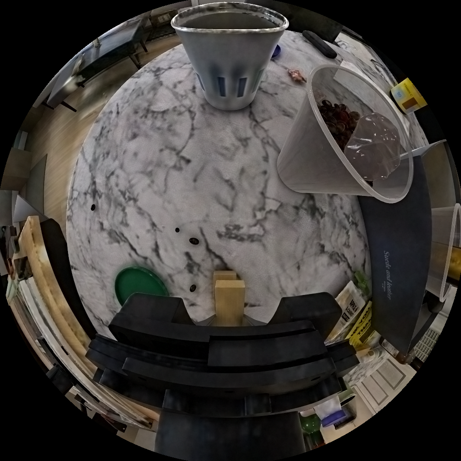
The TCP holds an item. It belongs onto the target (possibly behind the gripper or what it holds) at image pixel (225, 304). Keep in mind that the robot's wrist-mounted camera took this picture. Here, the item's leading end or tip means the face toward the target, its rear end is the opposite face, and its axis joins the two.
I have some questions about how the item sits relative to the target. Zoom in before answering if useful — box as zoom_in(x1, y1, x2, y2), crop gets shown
zoom_in(150, 220, 300, 370)
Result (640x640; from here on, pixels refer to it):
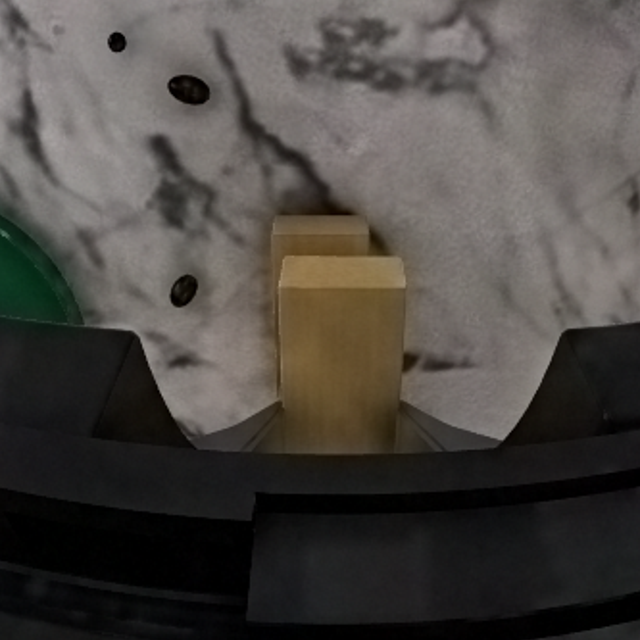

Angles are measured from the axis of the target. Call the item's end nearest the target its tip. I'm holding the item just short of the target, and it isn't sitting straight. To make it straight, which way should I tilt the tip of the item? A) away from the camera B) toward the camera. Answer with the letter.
A

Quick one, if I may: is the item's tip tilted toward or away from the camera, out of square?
Toward

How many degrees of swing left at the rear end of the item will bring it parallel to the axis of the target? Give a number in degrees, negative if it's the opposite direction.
-1

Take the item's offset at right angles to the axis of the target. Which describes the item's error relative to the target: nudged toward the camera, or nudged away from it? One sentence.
It's nudged toward the camera.

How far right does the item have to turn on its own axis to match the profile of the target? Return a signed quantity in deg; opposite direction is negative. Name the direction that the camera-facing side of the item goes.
-1

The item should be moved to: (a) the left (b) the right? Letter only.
a

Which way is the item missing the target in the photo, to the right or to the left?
It's missing it to the right.
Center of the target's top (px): (321, 359)
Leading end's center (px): (340, 393)
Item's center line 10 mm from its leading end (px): (340, 419)
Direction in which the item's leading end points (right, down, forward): [0.00, -0.14, 0.99]
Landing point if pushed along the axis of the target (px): (339, 342)
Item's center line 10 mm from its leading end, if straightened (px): (341, 417)
